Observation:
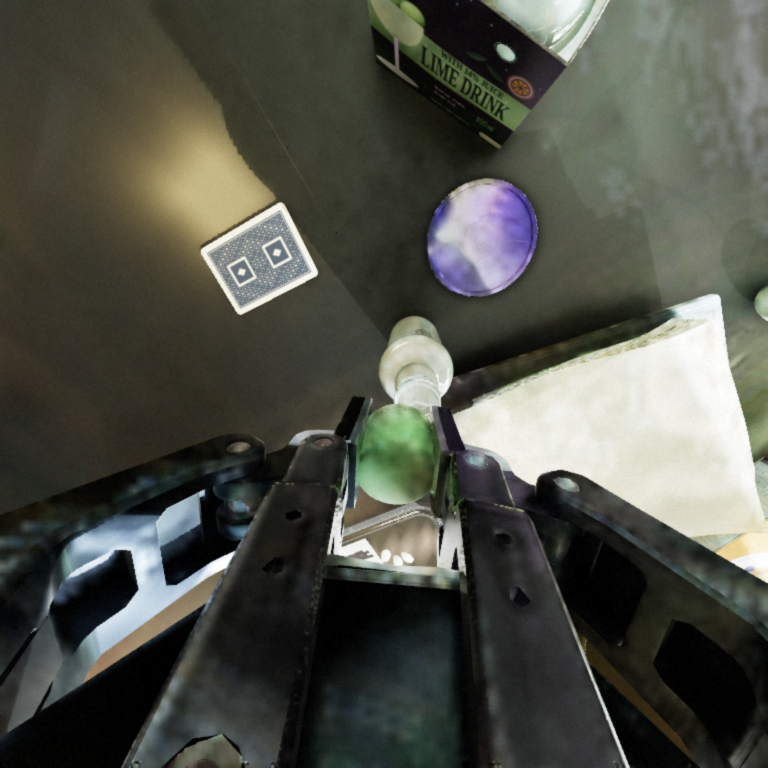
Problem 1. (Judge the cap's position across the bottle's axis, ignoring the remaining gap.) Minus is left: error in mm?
-8 mm

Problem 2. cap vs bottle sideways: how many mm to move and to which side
8 mm, right

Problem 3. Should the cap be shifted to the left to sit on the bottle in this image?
No

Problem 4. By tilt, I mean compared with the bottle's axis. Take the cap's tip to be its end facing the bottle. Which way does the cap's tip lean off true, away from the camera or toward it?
Toward

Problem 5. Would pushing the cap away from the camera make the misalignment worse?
No
